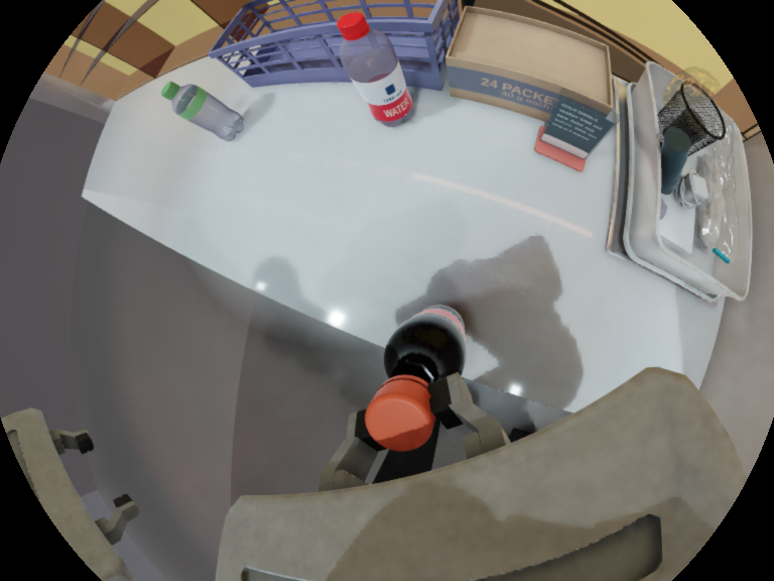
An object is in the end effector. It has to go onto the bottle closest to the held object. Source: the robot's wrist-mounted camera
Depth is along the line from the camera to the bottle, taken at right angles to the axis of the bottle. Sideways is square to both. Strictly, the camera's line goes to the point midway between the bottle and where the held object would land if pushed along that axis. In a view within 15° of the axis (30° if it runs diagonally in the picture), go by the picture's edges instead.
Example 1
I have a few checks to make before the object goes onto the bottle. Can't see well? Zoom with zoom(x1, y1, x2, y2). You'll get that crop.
zoom(330, 340, 460, 470)
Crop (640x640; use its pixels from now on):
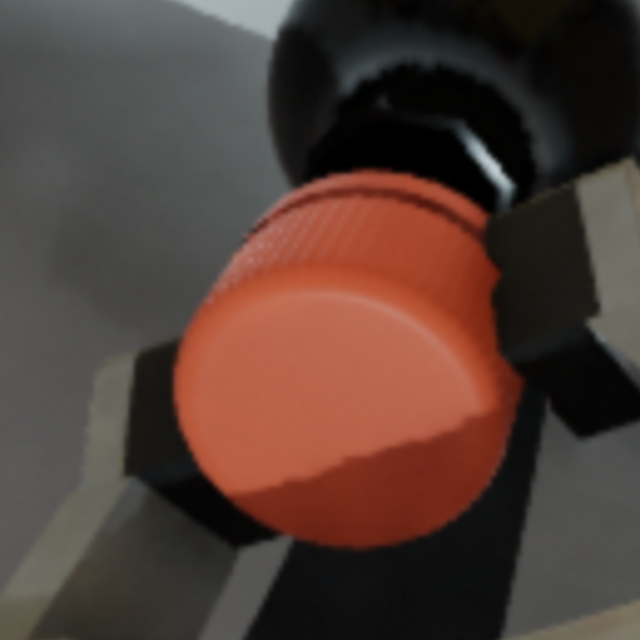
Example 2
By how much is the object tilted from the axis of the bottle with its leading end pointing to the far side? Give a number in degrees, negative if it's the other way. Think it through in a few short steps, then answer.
If it were straight, the object would be seen about 26° from end-on
It's seen about 29° from end-on
Its tail end leans 29 - 26 = 3° to the far side, so its leading end points to the near side
So: -3
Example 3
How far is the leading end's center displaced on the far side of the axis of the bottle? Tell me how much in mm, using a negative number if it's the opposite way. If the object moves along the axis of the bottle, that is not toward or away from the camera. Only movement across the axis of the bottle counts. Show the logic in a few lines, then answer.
Leading end at (383, 312), bottle at (404, 210)
Gap along the axis ≈ 20.8 mm
Pushed straight on, it lands at (417, 240)
Its miss has a component of 21.3 px to the far side
Scale that way ≈ 8.24 px/mm
Offset = 21.3 / 8.24 = 2.6 mm
So: 2.6
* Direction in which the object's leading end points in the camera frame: [0.27, -0.07, 0.96]
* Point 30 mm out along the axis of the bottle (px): (348, 314)
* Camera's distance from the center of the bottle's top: 15.7 cm
